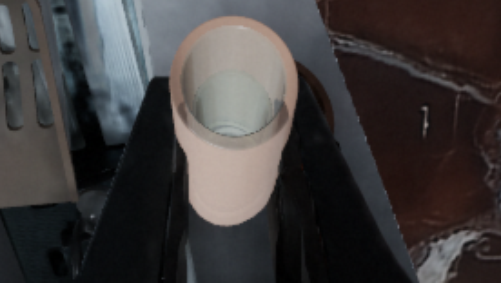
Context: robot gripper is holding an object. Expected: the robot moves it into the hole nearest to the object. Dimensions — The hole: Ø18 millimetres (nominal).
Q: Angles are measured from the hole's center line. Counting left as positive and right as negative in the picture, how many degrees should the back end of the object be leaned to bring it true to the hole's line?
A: -3°
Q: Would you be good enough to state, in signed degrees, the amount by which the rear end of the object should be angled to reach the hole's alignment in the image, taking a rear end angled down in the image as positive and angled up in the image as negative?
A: +5°
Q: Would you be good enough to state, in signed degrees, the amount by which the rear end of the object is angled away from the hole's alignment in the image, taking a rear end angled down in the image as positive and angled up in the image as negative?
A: -5°
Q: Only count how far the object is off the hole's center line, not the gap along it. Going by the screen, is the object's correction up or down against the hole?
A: The correction is up on the screen.
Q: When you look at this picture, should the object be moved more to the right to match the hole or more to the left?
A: right
